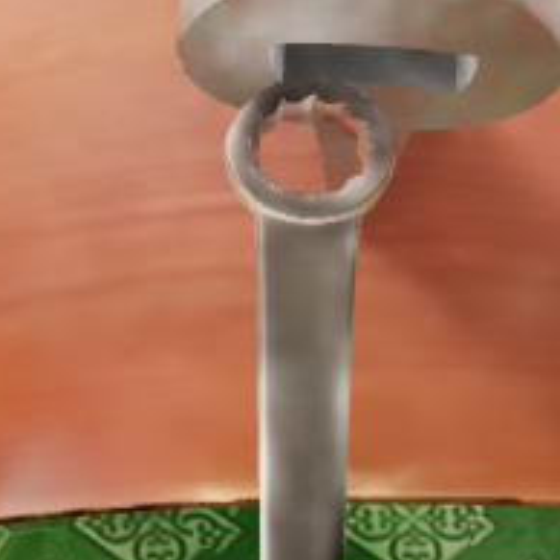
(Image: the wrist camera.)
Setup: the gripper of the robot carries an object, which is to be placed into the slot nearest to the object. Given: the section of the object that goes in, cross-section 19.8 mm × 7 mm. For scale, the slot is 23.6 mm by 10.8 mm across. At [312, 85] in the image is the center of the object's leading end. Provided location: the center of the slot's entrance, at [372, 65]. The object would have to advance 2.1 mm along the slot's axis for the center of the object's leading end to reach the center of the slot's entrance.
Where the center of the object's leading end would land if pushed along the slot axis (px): [312, 72]
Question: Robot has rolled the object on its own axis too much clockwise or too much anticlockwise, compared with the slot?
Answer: clockwise
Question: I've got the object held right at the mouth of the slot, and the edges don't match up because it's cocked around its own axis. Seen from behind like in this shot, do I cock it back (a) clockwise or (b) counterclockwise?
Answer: b
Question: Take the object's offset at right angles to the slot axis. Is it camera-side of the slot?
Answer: No.
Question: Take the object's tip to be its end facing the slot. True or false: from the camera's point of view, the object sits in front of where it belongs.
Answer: False
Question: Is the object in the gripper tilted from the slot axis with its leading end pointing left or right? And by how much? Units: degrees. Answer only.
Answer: 0 deg
